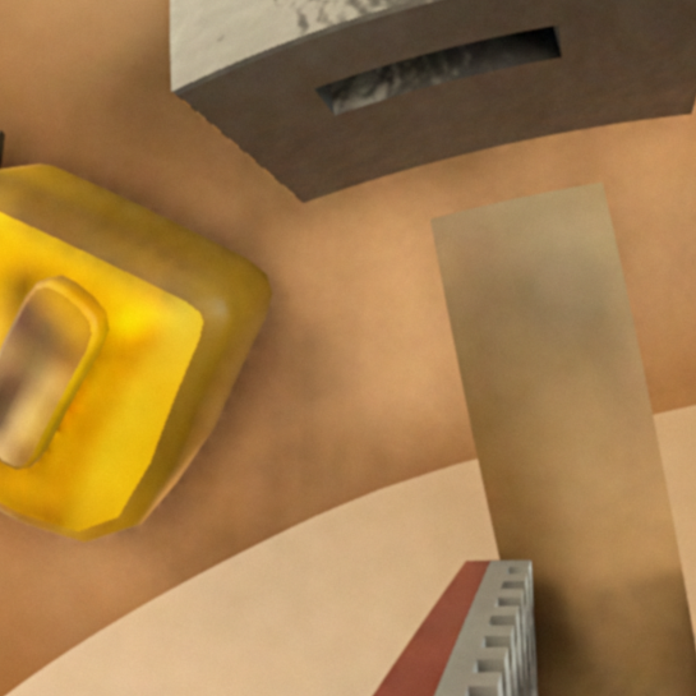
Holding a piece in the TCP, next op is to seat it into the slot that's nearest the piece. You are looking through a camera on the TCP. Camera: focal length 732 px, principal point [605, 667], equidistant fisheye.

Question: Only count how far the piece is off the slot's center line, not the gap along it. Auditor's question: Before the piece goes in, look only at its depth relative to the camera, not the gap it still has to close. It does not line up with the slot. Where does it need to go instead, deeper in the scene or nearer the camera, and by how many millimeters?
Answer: Nearer the camera, 9 mm
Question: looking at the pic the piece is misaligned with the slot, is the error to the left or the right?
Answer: to the right
